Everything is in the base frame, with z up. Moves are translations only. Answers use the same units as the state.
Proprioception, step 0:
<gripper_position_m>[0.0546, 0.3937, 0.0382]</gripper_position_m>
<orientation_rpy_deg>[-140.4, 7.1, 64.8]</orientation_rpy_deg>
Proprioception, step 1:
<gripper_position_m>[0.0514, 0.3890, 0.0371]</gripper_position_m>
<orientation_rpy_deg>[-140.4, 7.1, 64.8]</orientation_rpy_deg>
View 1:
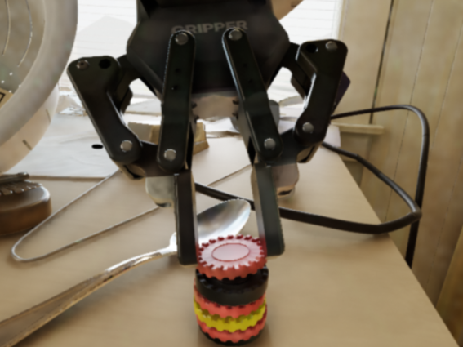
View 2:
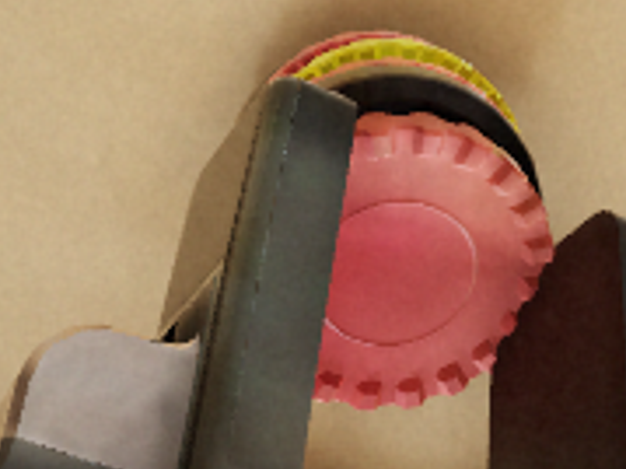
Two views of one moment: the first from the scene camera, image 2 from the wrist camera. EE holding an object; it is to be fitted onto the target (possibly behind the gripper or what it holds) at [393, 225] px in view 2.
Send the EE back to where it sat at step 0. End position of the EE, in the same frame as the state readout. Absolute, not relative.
[0.0546, 0.3937, 0.0382]
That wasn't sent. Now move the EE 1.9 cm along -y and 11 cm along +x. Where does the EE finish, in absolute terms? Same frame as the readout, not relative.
[0.1614, 0.3700, 0.0371]
